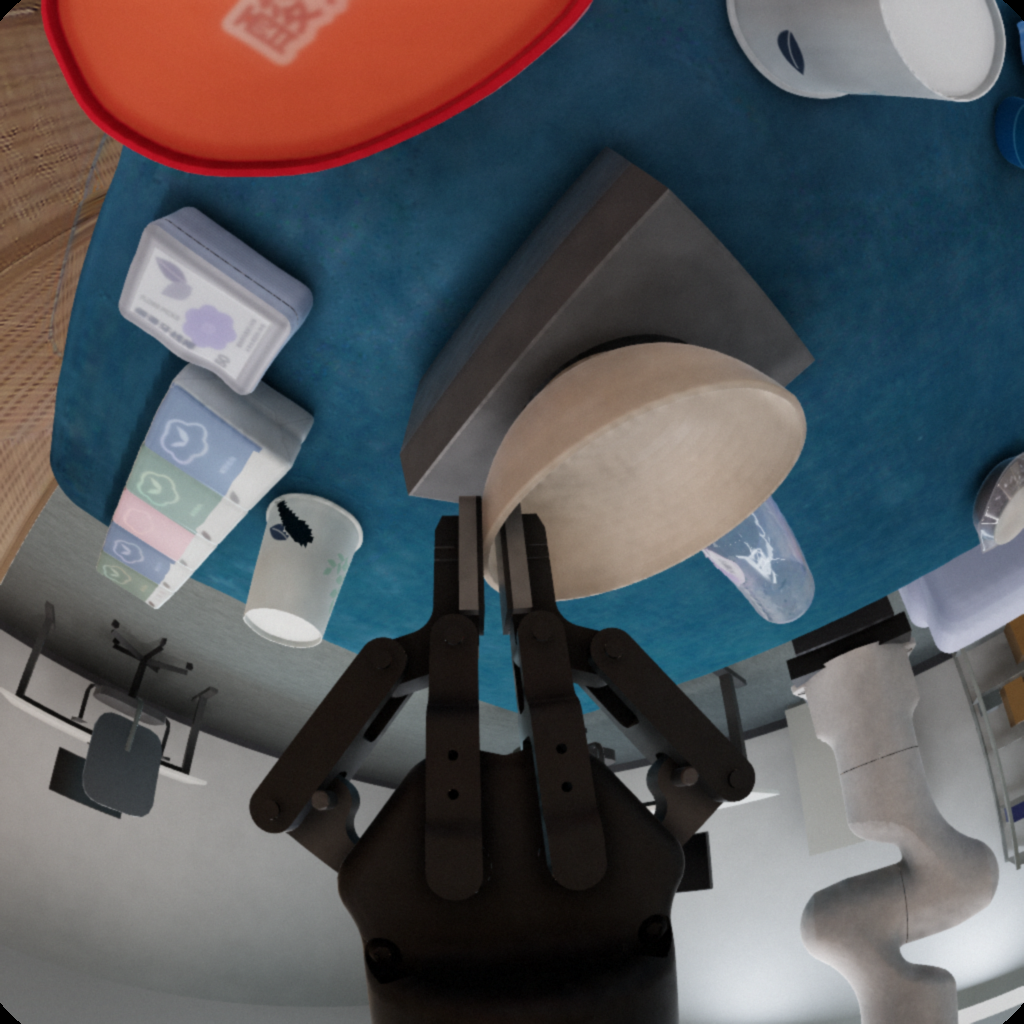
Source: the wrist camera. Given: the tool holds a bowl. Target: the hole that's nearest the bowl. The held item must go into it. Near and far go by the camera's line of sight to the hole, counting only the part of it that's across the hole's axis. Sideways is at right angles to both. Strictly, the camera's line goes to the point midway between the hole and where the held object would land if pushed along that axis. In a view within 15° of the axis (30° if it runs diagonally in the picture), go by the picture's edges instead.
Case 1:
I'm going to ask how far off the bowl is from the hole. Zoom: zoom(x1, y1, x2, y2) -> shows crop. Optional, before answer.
zoom(370, 100, 850, 580)
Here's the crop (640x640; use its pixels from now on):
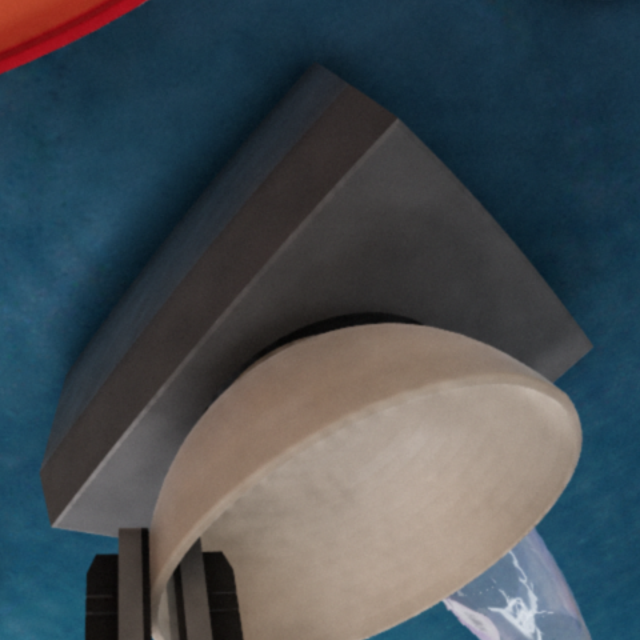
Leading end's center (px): (305, 406)
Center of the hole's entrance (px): (329, 420)
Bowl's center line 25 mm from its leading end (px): (342, 470)
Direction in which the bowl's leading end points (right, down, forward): [-0.30, -0.81, 0.50]
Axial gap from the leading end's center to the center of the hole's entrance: 1.0 mm
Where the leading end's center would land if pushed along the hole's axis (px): (303, 403)
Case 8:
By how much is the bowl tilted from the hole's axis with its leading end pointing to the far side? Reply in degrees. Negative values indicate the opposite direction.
0
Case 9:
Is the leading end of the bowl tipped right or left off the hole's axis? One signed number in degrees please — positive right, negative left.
-1
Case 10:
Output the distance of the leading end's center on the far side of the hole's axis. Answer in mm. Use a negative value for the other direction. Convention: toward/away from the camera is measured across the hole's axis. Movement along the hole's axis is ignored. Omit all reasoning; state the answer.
-13.7
